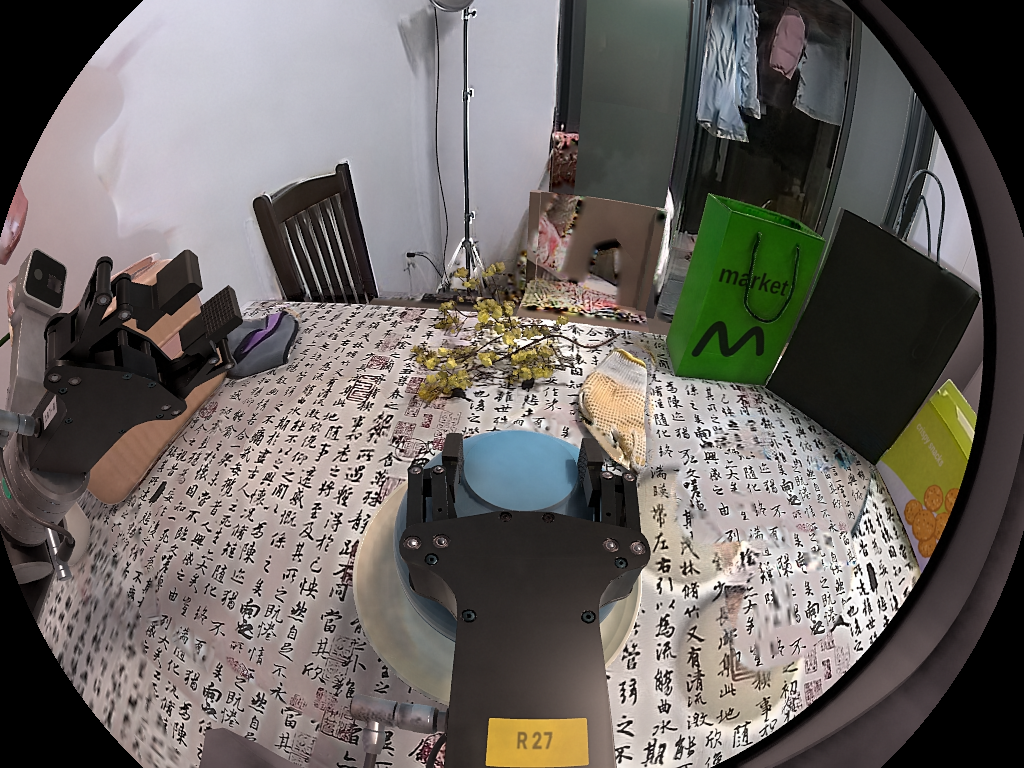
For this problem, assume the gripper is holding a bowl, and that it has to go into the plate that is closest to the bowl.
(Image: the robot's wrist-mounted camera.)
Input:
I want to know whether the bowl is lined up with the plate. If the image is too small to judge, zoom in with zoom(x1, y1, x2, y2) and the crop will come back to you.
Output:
zoom(310, 148, 930, 768)
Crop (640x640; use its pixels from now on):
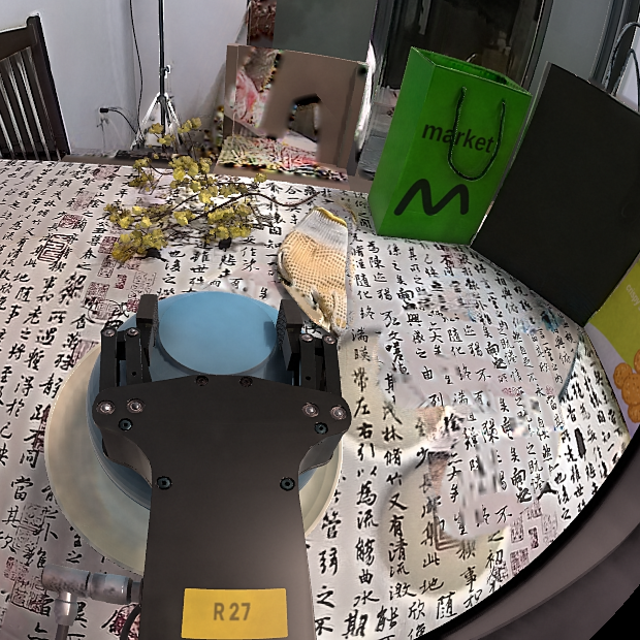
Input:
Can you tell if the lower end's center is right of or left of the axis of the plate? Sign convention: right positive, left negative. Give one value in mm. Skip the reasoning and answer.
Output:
10.6
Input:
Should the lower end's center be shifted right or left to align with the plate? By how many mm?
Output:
Left, 10.6 mm
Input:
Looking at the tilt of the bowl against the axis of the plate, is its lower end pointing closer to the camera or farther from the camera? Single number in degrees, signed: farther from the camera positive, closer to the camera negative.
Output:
-10
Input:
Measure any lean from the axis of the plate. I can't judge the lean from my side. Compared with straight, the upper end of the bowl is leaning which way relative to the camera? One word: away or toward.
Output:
away
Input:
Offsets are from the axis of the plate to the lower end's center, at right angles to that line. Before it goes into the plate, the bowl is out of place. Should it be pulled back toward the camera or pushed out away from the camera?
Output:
Pulled back
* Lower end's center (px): (209, 411)
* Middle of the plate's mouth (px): (192, 432)
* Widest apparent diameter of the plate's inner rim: 290 px
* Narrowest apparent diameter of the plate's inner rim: 262 px
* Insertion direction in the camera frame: [-0.03, 0.74, 0.67]
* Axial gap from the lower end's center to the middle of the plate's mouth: 17.1 mm
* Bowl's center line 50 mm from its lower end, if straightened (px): (212, 374)
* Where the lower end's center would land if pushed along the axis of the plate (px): (208, 420)
